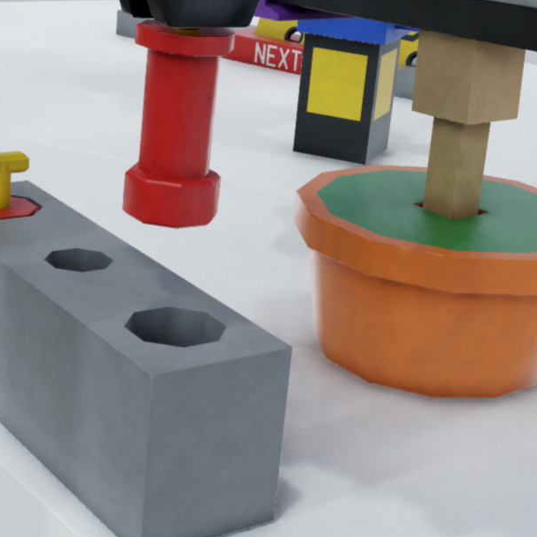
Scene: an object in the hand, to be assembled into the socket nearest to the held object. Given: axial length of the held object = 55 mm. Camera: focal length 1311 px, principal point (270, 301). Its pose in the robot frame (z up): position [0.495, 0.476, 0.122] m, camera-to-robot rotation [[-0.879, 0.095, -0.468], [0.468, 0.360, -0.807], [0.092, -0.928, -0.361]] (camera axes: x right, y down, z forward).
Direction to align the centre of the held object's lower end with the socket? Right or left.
Right
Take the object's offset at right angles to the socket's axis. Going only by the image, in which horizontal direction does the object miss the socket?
Leftward
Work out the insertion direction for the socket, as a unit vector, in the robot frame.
[0.00, 0.00, -1.00]
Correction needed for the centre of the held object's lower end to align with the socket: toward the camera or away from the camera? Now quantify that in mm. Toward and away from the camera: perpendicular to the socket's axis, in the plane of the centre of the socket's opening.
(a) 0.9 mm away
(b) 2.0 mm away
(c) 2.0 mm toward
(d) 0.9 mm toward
b
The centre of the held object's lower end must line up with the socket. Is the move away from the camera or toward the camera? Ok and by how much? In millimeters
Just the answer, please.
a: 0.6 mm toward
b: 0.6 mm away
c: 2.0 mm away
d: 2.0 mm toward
c
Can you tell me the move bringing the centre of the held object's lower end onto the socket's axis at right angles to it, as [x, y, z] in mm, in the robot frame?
[-3.5, -0.5, 0.0]
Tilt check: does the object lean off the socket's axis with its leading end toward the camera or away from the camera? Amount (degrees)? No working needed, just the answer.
Toward, 1 degree
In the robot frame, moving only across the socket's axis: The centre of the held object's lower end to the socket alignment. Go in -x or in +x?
-x
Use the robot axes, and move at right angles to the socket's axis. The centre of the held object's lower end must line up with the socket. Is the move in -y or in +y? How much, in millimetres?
-y, 0.5 mm
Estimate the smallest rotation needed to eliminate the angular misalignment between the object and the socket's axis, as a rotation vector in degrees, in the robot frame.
[-1, 1, 0]
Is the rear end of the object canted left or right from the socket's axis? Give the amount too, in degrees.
Right, 1 degree
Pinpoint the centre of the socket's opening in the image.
(175, 326)
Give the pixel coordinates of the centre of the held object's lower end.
(169, 215)
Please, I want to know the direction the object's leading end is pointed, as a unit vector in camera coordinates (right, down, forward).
[-0.11, 0.93, 0.34]
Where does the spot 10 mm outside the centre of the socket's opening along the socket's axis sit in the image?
(178, 284)
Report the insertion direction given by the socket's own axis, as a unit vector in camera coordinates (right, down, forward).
[-0.09, 0.93, 0.36]
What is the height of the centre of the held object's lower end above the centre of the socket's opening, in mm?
26.3 mm
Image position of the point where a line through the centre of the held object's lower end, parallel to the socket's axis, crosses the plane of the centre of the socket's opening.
(162, 328)
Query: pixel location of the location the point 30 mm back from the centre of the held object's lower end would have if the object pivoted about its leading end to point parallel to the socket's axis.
(179, 76)
